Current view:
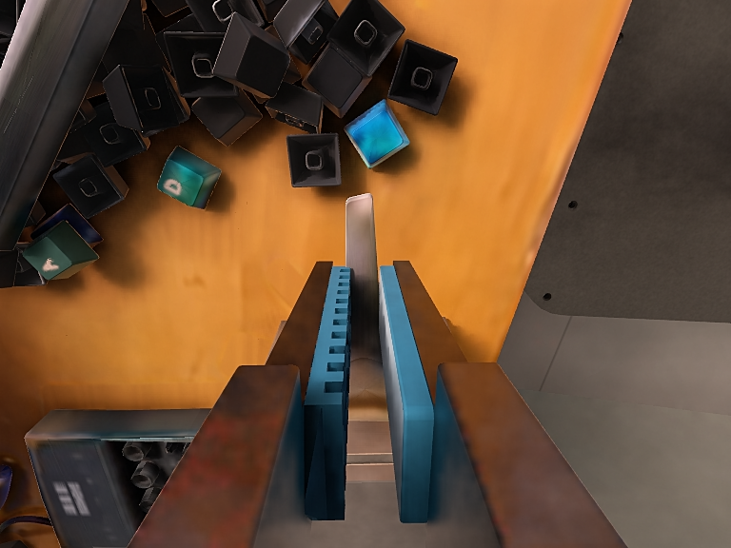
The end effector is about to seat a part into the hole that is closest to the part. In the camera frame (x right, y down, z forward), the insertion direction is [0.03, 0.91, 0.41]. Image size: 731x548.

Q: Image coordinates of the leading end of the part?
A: (366, 420)
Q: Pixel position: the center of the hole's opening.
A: (366, 459)
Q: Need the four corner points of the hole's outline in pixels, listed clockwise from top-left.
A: (324, 455), (408, 453), (409, 463), (323, 464)
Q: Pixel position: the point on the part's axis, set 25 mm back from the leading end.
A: (365, 341)
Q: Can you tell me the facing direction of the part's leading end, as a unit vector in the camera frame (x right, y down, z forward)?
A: [0.01, 0.90, 0.43]
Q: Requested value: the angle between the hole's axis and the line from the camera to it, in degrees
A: 40.6
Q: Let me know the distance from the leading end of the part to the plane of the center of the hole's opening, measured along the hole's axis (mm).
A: 12
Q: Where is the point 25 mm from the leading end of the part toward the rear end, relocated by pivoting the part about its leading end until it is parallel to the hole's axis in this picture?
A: (363, 339)
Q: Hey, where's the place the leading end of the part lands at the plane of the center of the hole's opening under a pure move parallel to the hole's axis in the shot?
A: (367, 454)
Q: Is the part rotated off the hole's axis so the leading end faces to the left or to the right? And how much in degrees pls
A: 0.7° left
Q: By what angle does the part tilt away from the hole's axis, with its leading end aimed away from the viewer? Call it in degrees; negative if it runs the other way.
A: +1.3
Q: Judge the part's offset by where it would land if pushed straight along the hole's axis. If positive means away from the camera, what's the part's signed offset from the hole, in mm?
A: +2 mm
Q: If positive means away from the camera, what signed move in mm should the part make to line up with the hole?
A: -2 mm
